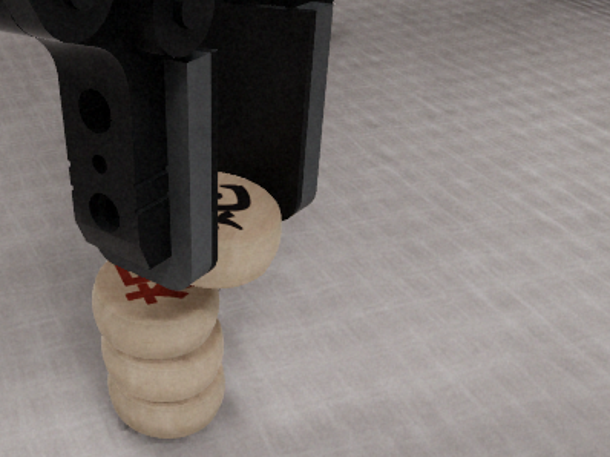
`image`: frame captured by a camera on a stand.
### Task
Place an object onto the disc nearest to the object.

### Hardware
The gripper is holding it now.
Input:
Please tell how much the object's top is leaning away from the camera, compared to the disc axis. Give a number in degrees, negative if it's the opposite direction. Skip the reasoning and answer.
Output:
+1
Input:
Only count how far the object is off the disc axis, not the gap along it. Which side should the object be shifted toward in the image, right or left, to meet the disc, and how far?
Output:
Left, 9.2 mm
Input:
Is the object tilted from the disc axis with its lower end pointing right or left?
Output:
left
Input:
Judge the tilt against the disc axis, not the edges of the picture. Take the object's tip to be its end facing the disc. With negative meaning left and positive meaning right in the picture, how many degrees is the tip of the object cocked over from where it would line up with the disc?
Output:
-4°
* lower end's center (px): (206, 251)
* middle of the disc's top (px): (155, 278)
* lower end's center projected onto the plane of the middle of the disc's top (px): (204, 277)
